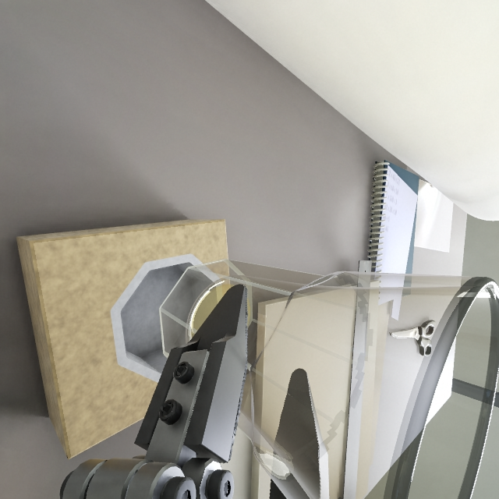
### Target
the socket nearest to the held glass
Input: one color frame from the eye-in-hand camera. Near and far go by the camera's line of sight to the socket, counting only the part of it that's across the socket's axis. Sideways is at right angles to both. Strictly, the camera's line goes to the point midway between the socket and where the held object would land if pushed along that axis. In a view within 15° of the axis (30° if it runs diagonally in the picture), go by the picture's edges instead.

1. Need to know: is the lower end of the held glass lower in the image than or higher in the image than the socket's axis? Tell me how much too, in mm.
8.9 mm higher
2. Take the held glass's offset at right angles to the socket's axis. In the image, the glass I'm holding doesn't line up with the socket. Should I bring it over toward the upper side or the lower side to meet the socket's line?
lower
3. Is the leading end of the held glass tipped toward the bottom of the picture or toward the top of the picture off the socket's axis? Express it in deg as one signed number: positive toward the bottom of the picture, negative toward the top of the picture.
-3
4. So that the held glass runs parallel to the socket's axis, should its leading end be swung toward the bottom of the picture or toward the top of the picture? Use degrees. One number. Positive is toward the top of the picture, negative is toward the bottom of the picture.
-3
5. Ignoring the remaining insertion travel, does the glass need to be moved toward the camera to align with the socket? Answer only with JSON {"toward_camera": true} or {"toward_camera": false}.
{"toward_camera": true}
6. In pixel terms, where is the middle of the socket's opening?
(175, 316)
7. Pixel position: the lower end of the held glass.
(209, 313)
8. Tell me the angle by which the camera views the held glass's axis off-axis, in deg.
39
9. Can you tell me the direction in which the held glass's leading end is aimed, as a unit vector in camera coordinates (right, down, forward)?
[-0.67, -0.13, 0.74]
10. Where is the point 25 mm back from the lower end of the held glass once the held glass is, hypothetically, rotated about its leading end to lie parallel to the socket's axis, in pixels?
(238, 324)
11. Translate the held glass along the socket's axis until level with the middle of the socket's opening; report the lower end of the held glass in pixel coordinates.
(186, 304)
